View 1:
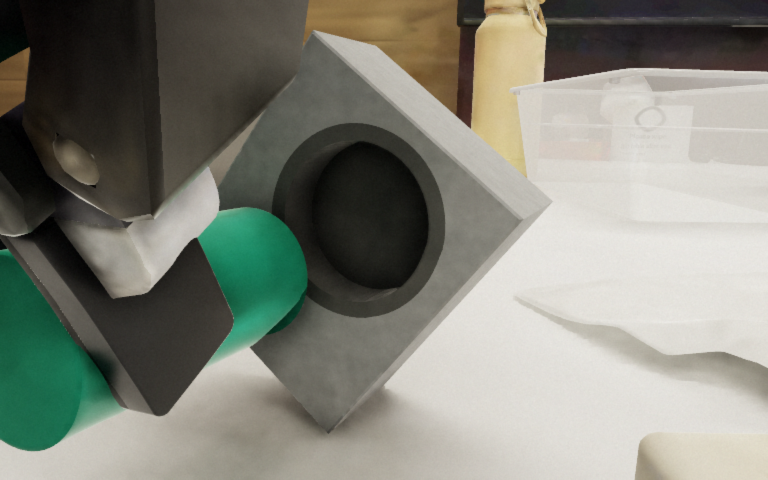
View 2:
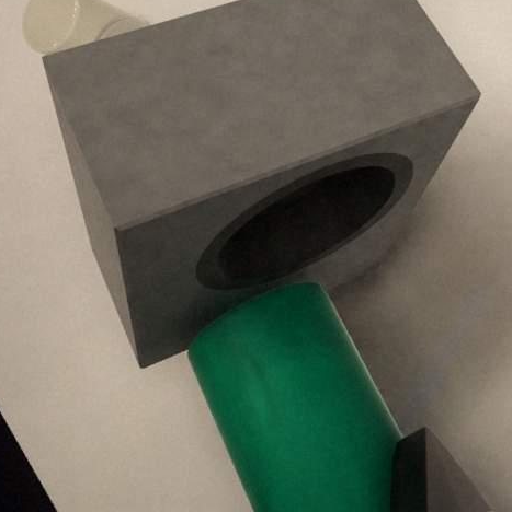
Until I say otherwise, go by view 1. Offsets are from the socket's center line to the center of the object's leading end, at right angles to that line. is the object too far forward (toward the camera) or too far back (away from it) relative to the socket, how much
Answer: too far back, 26.7 mm
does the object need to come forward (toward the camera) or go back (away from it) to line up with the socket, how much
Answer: forward, 26.7 mm
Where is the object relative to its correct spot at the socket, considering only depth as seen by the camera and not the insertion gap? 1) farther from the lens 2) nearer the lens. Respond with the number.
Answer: 1
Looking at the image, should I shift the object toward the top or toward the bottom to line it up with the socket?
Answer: Shift it toward the top of the image.
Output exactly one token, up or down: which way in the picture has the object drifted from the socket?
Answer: down
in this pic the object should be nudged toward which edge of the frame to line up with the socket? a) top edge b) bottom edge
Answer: a
